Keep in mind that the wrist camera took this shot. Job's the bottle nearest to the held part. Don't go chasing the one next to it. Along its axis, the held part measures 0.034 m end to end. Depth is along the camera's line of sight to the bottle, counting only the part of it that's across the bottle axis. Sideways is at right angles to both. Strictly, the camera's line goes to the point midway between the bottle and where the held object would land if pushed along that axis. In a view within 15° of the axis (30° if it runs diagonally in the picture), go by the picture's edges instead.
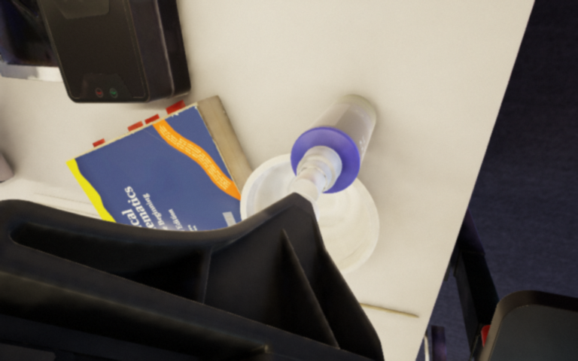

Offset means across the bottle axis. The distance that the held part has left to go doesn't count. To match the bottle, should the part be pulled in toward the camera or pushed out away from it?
Pushed out
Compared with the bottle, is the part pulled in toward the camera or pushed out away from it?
Pulled in
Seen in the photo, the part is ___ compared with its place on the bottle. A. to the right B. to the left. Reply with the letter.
A
